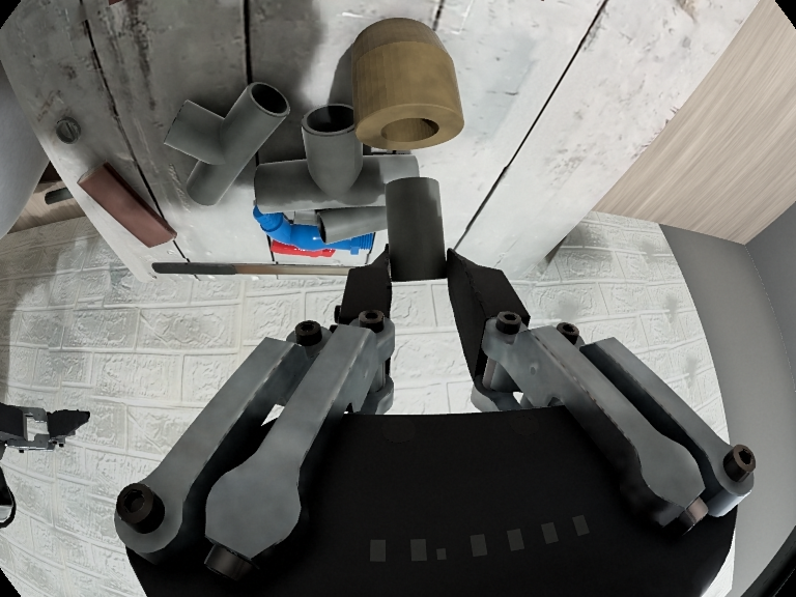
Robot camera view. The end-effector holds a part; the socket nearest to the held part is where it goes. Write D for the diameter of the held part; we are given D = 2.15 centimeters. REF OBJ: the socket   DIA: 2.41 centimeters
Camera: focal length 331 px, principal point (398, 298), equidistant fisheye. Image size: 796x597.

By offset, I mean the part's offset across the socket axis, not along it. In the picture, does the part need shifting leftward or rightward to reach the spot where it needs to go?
It needs shifting rightward.
